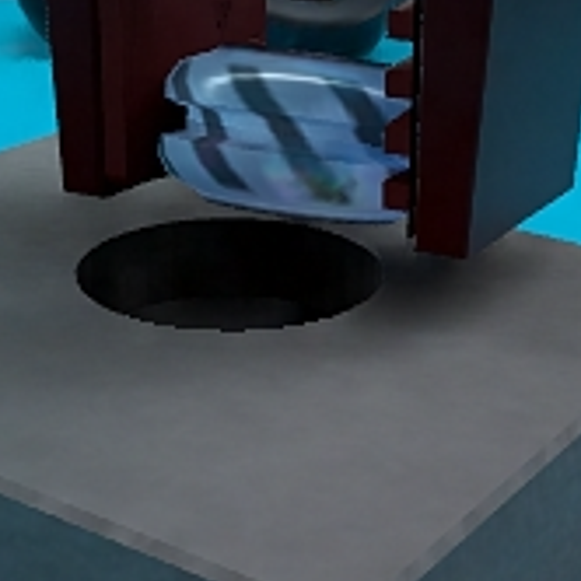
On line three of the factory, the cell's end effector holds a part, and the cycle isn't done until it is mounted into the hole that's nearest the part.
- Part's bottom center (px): (297, 210)
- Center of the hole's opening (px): (230, 268)
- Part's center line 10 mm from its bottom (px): (314, 82)
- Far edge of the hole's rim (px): (234, 217)
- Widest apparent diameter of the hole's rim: 307 px
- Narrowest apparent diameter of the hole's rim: 113 px
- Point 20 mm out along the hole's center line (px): (231, 13)
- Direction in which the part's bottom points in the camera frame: [-0.13, 0.99, 0.11]
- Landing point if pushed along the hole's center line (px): (296, 262)
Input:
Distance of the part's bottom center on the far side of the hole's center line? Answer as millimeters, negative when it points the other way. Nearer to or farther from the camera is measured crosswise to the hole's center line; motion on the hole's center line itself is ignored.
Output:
1.6
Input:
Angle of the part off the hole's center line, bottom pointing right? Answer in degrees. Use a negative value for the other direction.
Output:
-7
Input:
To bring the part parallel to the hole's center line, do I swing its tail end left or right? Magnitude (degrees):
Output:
Left, 7°
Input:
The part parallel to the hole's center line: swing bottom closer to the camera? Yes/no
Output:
No
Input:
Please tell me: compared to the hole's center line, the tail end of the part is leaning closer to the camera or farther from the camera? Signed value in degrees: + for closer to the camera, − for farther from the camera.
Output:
-15
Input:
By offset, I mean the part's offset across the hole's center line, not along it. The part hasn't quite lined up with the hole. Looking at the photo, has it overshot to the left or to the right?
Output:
It has overshot to the right.
